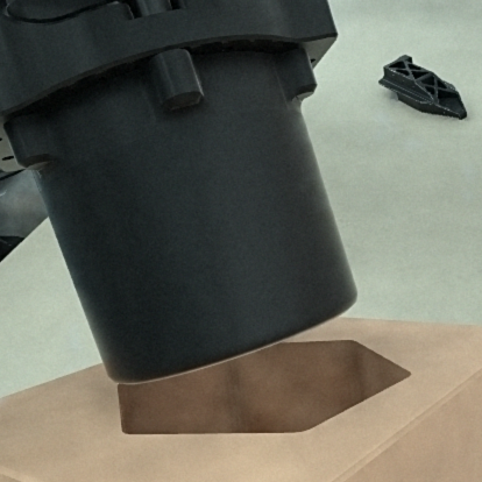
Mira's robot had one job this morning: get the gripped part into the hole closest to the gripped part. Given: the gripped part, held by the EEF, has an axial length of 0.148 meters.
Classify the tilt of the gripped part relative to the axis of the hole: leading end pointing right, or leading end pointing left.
right
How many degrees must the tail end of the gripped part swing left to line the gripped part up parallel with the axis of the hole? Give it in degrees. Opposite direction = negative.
-11
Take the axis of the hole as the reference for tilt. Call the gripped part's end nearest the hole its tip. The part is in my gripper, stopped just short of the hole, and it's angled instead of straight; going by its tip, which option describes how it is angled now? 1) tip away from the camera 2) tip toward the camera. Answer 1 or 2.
2
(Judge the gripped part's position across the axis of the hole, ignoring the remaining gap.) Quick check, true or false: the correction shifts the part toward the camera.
False
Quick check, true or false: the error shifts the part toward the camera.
True
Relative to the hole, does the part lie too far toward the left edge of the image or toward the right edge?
It lies too far toward the left edge.
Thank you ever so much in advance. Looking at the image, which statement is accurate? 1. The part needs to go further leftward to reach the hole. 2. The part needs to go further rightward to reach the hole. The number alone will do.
2
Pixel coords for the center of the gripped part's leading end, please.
(238,341)
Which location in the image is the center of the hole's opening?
(257,379)
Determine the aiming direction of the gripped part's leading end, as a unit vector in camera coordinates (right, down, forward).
[0.31, 0.94, 0.13]
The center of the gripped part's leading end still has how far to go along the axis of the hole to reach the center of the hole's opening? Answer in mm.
8.8 mm
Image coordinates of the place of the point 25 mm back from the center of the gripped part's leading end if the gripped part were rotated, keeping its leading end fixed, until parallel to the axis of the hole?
(220,209)
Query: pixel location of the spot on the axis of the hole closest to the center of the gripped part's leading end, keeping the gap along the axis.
(251,336)
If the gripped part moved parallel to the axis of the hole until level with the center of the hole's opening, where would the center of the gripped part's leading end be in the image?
(244,384)
